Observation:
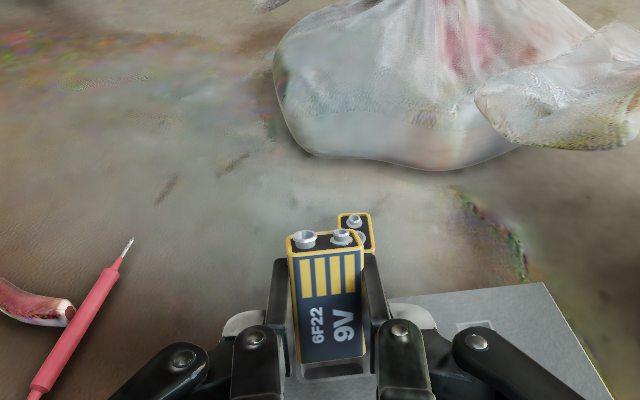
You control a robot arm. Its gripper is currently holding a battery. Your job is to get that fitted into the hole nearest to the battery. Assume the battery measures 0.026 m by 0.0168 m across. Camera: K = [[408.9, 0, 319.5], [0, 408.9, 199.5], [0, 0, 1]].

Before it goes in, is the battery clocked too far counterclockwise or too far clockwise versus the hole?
counterclockwise

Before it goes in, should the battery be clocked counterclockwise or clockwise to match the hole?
clockwise

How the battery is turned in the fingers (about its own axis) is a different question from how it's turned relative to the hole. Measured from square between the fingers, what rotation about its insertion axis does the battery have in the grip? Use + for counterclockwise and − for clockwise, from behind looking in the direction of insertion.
7°

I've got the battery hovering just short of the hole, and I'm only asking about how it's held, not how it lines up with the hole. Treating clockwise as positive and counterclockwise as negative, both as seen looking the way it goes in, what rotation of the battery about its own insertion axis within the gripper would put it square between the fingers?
7°

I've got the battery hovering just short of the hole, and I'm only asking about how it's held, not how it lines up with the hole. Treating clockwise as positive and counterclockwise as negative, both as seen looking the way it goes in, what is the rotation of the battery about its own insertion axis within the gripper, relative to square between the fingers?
-7°

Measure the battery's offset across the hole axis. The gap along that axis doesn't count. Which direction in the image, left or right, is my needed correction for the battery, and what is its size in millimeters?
Right, 2 mm

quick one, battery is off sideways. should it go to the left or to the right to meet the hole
to the right

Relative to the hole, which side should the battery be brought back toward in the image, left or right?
Right

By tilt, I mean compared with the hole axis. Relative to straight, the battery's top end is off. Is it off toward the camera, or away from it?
away
